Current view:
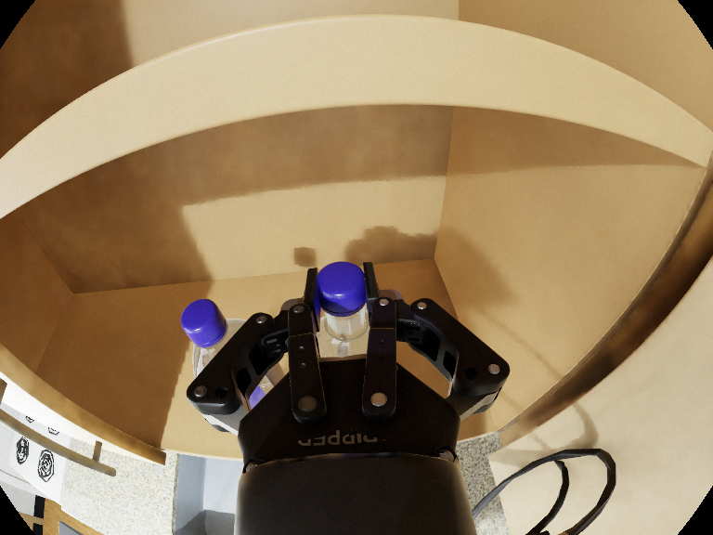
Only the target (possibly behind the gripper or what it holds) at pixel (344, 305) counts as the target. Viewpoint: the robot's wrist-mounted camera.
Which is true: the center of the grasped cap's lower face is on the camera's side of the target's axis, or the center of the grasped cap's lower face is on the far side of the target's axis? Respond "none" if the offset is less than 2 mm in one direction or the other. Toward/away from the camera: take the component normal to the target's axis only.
far side
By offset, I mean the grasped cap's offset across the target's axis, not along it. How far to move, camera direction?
5 mm toward the camera.
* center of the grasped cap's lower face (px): (342, 297)
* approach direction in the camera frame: [0.05, 0.72, 0.69]
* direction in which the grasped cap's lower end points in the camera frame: [0.05, 0.73, 0.68]
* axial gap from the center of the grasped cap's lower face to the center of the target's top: 2 mm
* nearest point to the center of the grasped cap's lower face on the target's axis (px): (344, 303)
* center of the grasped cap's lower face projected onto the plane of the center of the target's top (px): (343, 299)
